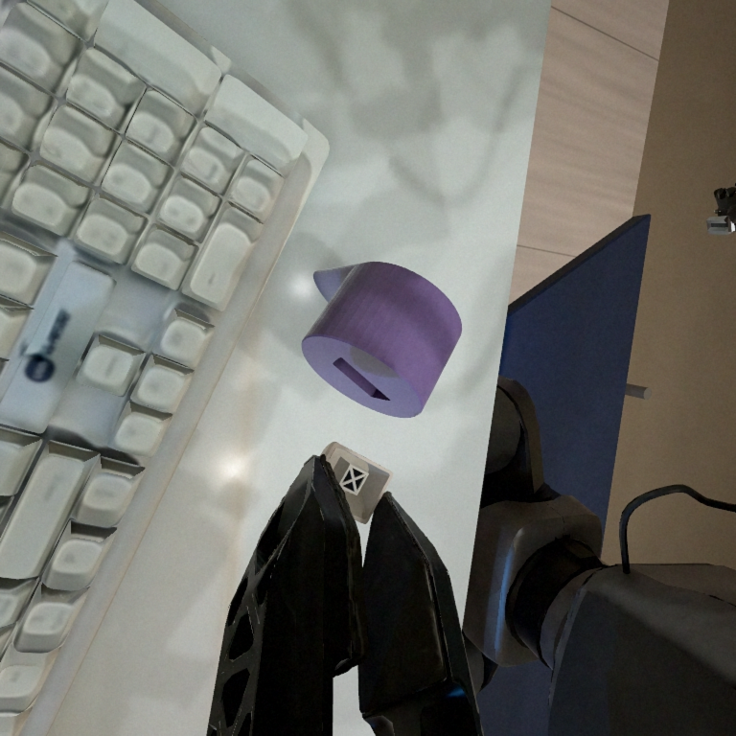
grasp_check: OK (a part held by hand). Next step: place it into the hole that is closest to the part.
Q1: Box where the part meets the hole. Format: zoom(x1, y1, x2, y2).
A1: zoom(270, 330, 520, 580)
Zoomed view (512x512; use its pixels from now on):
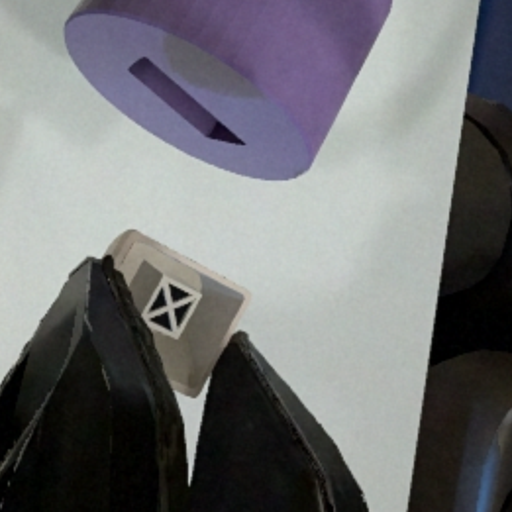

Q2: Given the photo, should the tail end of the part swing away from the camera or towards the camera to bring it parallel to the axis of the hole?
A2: Towards

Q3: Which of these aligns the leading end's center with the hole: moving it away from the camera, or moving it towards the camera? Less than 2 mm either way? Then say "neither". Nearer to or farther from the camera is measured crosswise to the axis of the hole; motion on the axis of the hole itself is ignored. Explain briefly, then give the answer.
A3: Leading end at (183,254), hole at (182,103)
Gap along the axis ≈ 23.3 mm
Pushed straight in, it lands at (253,127)
Its miss has a component of 14.9 px towards the camera
Scale that way ≈ 2.18 px/mm
Offset = 14.9 / 2.18 = 6.8 mm
So: Away

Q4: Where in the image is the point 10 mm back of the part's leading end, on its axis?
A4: (150,314)

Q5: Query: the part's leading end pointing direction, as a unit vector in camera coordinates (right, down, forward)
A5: [0.48, -0.86, 0.14]

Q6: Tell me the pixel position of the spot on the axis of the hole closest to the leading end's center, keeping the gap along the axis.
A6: (111,222)

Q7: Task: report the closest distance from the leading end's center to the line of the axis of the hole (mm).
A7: 13.8 mm
